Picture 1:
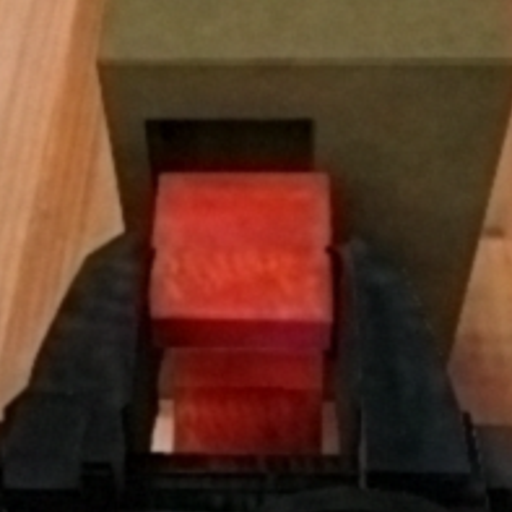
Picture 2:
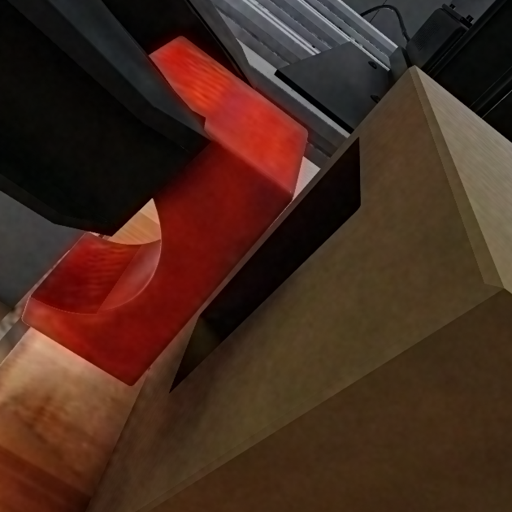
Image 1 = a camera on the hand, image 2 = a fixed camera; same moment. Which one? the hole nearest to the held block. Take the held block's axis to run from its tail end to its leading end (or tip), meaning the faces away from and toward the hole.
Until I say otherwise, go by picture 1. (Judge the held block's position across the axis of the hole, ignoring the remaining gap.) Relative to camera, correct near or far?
Near
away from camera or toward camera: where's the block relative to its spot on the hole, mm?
away from camera, 3 mm
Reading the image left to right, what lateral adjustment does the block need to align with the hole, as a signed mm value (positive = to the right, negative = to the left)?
-3 mm
